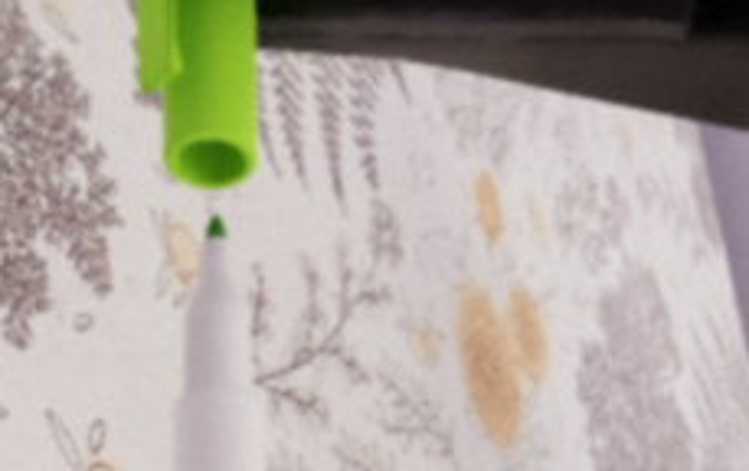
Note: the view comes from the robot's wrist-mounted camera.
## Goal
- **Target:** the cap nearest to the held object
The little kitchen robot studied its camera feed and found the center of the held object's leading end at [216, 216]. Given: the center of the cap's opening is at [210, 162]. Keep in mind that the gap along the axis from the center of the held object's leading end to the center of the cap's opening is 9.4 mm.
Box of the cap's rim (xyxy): [175, 140, 246, 183]
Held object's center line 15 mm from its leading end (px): [217, 336]
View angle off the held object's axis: 58 degrees
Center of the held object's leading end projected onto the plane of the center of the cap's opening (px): [215, 144]
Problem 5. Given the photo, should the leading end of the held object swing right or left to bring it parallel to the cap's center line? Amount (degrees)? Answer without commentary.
0 degrees
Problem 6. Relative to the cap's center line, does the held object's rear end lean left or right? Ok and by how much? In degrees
0 degrees
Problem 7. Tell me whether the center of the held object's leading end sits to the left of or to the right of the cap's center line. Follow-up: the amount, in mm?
0.6 mm right
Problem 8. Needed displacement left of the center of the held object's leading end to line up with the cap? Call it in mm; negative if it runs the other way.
0.6
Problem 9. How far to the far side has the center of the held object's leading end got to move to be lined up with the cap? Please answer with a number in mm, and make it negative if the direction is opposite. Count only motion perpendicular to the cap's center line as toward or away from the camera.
3.4
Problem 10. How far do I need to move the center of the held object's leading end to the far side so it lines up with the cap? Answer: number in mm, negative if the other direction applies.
3.4
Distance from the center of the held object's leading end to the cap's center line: 3.4 mm
